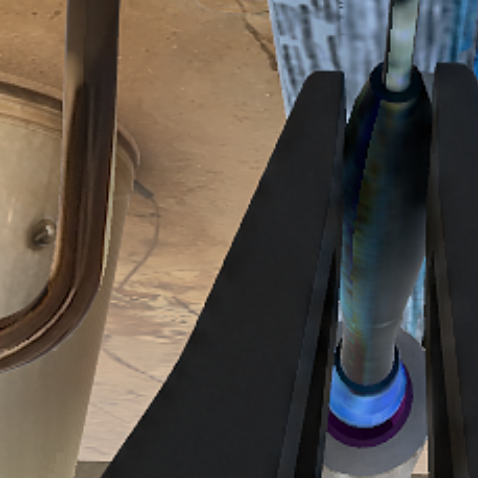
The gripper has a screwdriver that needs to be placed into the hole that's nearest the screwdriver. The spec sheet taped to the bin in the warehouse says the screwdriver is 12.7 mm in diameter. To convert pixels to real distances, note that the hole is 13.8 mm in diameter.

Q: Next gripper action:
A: Swing the screwdriver's rear end 6 degrees down in the image, pivoting on its leading end. Then guide it straight in.
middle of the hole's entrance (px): (363, 393)
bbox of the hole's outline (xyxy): [320, 349, 406, 440]
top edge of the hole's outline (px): (364, 348)
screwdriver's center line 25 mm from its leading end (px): (370, 326)
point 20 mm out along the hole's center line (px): (366, 365)
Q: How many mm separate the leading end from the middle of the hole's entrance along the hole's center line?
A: Unclear when looking along the axis: probably 2 to 20 mm. A look from the side would help.
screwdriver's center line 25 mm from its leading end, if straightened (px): (368, 345)
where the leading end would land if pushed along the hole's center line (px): (363, 395)
